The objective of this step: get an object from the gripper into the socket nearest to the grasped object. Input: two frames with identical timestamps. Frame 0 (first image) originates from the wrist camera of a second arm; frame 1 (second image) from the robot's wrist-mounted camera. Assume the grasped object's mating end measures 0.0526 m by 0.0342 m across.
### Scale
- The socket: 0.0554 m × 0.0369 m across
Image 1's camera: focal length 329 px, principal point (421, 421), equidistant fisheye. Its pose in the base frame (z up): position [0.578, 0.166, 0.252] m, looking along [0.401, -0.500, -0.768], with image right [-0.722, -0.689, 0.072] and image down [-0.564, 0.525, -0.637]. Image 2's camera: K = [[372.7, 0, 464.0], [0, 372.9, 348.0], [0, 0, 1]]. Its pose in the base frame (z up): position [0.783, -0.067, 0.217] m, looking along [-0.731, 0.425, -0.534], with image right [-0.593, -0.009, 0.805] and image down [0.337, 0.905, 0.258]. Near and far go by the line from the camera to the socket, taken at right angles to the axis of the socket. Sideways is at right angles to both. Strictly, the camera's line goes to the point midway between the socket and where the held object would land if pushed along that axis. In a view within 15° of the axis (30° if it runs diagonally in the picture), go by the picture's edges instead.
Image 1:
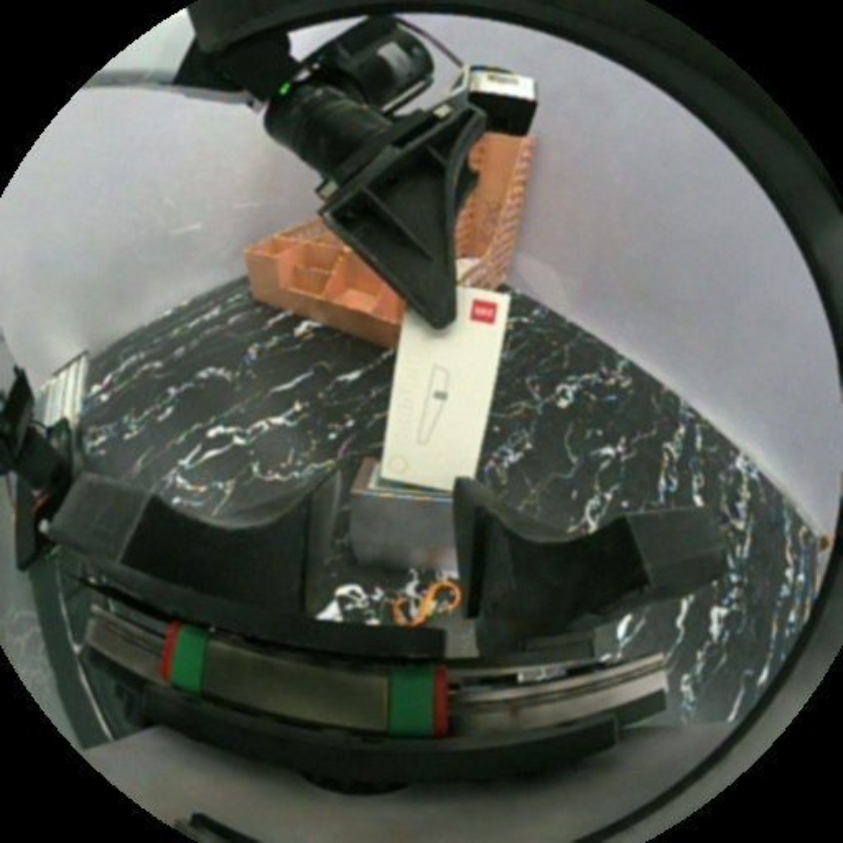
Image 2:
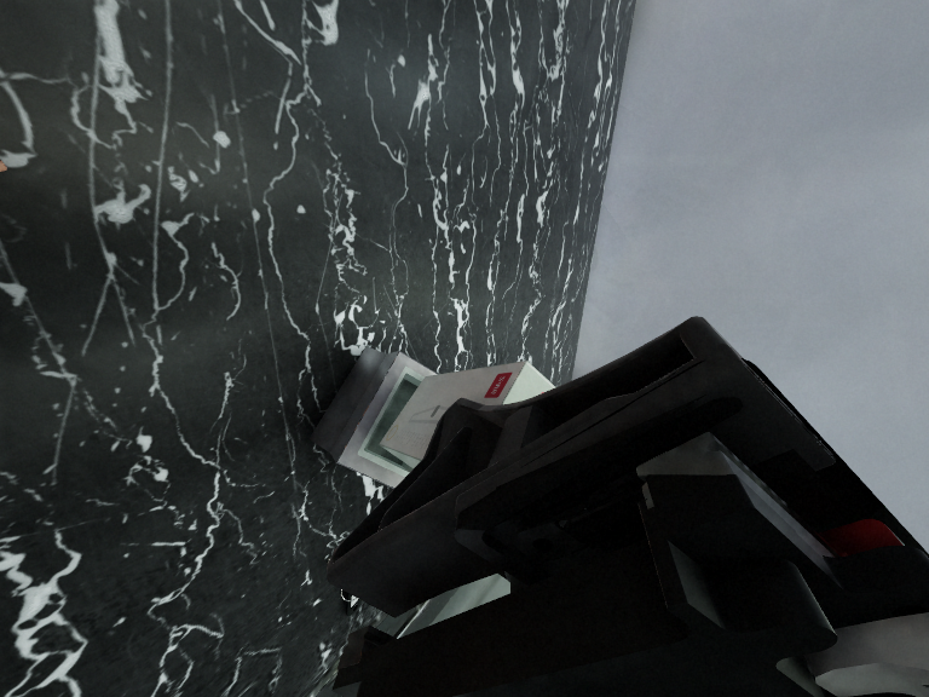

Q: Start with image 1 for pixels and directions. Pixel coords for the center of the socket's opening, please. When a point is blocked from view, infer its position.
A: (421, 479)
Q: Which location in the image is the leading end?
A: (427, 475)
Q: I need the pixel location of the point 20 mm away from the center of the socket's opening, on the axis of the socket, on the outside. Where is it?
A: (424, 449)
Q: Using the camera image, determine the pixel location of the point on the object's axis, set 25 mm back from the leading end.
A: (434, 437)
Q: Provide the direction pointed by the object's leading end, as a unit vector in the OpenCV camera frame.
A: [-0.16, 0.95, 0.25]
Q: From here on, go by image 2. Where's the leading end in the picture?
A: (422, 423)
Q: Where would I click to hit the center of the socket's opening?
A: (409, 423)
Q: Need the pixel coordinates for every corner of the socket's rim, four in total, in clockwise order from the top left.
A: (406, 372), (450, 398), (413, 474), (363, 450)
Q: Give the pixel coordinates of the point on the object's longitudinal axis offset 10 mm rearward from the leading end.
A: (428, 424)
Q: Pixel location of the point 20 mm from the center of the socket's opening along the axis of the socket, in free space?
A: (419, 426)
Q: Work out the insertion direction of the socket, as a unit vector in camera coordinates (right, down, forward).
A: [-0.43, 0.08, 0.90]
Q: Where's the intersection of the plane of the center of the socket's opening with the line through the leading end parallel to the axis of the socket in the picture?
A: (420, 422)
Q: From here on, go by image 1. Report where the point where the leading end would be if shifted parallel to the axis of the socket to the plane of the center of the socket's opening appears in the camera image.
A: (426, 483)
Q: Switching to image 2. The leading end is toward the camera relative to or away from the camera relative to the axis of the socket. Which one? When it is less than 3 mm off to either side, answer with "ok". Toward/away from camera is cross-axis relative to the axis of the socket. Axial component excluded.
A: away
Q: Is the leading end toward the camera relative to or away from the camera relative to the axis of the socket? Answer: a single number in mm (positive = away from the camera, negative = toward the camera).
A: 6.9
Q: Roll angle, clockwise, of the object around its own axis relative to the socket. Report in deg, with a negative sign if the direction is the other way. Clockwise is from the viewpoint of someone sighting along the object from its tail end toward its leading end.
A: 8
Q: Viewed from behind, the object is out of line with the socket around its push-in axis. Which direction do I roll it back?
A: Counterclockwise
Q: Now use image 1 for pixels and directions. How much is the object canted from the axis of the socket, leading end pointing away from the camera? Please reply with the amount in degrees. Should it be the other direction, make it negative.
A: 1
